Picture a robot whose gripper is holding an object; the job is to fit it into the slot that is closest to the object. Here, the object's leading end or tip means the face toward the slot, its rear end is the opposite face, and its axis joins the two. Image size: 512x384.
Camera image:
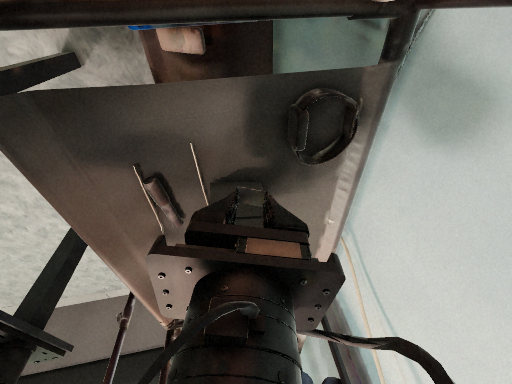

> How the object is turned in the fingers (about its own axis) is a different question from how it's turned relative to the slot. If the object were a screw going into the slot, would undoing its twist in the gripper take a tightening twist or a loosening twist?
It would take a loosening twist of 7 degrees.

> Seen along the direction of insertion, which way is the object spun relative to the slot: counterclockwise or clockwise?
It's spun clockwise.

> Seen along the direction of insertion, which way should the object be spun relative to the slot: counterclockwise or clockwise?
It should be spun counterclockwise.
